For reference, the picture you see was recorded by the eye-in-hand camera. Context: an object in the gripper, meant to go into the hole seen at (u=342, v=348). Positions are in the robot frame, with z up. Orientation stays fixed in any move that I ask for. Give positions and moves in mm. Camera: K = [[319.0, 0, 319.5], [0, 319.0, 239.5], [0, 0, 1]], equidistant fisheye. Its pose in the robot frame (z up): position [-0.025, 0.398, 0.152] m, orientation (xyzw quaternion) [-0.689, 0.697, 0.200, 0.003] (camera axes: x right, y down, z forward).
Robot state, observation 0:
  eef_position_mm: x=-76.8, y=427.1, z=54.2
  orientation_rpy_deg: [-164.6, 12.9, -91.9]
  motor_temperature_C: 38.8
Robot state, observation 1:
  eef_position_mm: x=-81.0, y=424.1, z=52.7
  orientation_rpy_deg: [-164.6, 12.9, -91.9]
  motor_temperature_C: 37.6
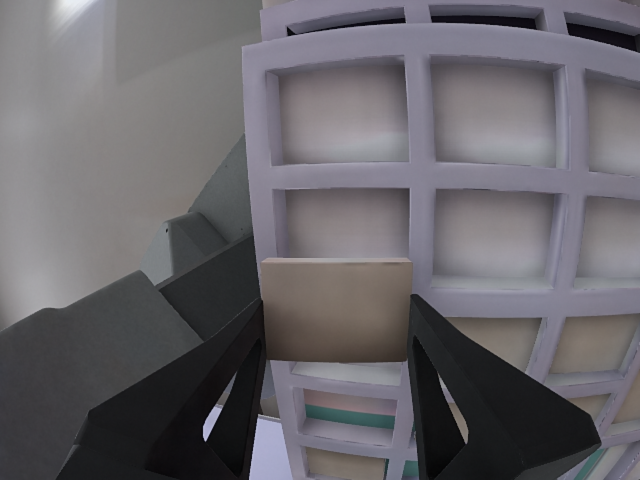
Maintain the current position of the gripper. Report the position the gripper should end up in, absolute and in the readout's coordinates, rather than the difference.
x=-81.0, y=424.1, z=52.7
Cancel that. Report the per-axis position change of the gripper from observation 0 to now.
x=-4.2, y=-3.0, z=-1.5
